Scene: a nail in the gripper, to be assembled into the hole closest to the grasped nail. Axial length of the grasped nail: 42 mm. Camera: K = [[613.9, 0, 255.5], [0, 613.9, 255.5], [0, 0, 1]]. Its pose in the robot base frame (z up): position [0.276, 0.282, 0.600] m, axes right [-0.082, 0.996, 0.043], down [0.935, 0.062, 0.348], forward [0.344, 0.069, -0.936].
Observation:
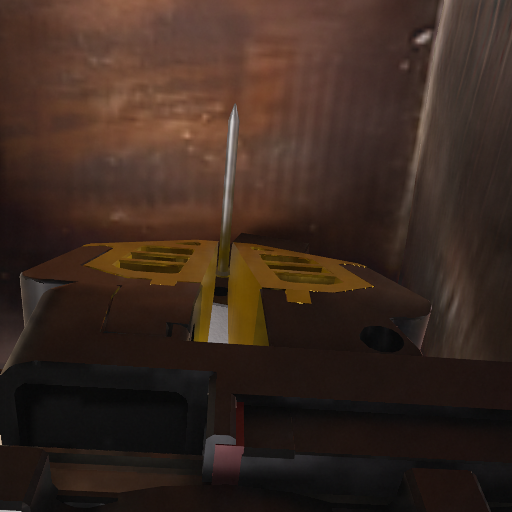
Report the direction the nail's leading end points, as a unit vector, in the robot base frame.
[0.99, 0.00, -0.11]
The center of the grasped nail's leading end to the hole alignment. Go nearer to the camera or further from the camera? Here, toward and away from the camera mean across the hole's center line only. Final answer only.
further
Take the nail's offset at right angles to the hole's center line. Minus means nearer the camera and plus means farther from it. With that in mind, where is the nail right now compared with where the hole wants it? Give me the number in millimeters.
-5.6 mm
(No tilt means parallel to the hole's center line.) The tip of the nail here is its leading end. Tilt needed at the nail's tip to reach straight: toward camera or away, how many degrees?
Toward, 6°
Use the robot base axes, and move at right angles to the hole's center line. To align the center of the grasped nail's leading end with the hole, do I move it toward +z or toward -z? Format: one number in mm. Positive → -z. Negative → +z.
+5.6
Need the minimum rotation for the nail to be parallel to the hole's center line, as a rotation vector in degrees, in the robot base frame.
[0, -6, 0]
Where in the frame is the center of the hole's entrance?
(219, 291)
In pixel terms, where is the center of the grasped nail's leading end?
(222, 272)
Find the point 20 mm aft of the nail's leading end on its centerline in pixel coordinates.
(228, 197)
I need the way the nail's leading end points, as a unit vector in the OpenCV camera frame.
[-0.09, 0.89, 0.45]
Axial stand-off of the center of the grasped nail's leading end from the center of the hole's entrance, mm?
7.5 mm
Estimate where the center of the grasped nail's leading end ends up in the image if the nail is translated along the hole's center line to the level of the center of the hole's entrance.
(220, 300)
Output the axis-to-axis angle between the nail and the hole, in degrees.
6
